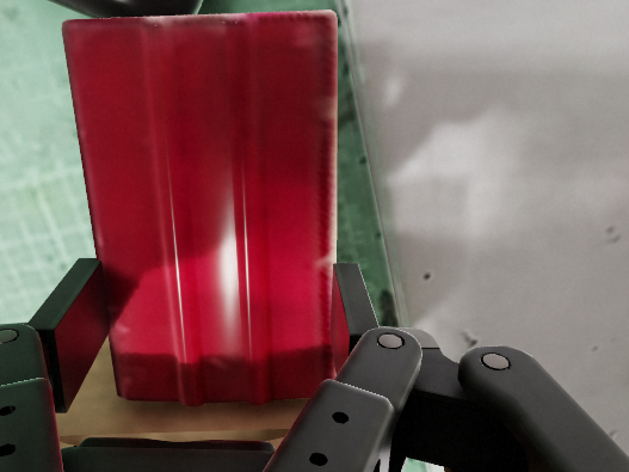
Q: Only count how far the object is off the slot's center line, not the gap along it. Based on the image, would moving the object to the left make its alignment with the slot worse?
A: No
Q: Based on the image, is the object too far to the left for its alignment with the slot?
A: No
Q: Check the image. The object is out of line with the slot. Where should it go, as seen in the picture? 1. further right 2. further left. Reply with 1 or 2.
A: 2
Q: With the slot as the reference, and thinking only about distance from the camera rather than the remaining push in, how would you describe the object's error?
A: Further from the camera than the target
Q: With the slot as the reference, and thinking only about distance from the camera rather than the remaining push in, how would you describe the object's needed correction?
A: Closer to the camera
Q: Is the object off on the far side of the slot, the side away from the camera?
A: Yes
